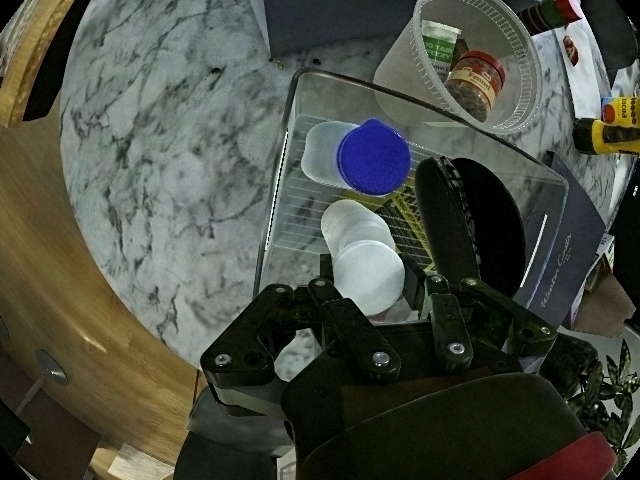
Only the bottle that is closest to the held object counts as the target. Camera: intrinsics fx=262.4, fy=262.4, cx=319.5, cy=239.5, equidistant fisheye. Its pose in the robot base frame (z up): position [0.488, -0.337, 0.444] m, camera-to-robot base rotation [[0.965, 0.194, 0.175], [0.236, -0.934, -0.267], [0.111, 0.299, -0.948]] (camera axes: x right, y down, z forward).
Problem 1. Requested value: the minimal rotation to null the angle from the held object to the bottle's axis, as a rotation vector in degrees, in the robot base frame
[4, 7, 0]
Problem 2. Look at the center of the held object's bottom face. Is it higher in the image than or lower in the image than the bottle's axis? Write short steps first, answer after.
Leading end at [365, 275], bottle at [369, 252]
Gap along the axis ≈ 28.5 mm
Pushed straight on, it lands at [355, 259]
Its miss has a component of 5.6 px down in the image
Scale that way ≈ 1.27 px/mm
Offset = 5.6 / 1.27 = 4.4 mm
Final answer: lower
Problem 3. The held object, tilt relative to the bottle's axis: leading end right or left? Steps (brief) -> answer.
Leading end at [365, 275]
10 mm back along its center line: [368, 281]
If it were straight, that would be at [369, 282]
The difference has a component of 1.5 px left
At about 1.59 px/mm, that's 1.5 / 1.59 = 0.9 mm
Its tail end leans asin(0.9 / 10) = 5° that way, so its leading end points right
Final answer: right
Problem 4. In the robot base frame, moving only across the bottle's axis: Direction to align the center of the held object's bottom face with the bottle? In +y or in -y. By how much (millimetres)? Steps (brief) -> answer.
Move right ≈ 11.1 mm, along [0.97, 0.24, 0.00]
Move down in the image ≈ -4.4 mm, along [0.24, -0.97, 0.00]
y: 11.1 × 0.24 + -4.4 × -0.97 = 6.9 mm
Final answer: +y, 6.9 mm
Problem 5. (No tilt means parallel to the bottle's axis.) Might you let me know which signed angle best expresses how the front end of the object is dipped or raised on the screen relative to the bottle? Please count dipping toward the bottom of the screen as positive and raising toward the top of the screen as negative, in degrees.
+6°
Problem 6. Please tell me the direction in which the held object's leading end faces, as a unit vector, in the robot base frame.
[0.12, -0.08, -0.99]
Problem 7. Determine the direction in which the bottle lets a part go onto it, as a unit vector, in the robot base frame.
[0.00, 0.00, -1.00]
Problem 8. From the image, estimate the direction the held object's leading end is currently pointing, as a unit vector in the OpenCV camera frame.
[-0.02, -0.20, 0.98]
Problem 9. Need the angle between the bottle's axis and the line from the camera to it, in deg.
27°
